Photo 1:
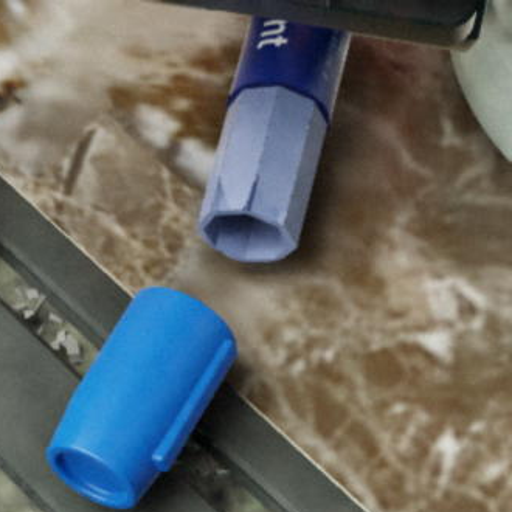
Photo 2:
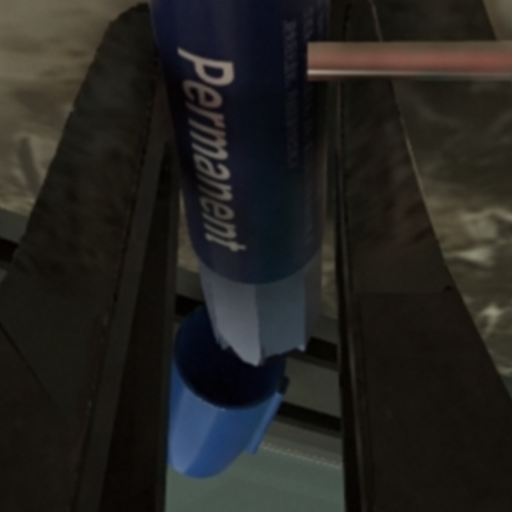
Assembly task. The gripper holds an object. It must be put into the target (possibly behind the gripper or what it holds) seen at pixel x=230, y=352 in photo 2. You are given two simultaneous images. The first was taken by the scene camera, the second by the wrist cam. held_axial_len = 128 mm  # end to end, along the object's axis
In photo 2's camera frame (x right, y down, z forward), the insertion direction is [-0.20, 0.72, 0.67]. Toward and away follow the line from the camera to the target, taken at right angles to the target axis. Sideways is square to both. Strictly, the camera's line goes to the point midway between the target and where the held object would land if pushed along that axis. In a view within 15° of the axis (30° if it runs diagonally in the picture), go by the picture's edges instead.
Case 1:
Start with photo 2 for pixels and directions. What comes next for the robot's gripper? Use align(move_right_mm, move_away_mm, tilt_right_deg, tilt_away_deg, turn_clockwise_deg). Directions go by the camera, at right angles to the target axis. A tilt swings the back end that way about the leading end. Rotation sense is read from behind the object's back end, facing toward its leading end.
align(-2.7, 2.1, 12, 8, 0)
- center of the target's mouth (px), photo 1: (185, 324)
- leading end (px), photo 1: (246, 237)
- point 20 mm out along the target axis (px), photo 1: (236, 242)
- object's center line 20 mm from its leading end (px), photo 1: (269, 148)
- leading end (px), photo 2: (264, 311)
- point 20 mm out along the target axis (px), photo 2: (253, 294)
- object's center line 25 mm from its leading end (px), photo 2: (258, 231)
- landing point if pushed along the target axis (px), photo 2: (240, 368)
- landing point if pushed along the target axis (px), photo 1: (195, 320)
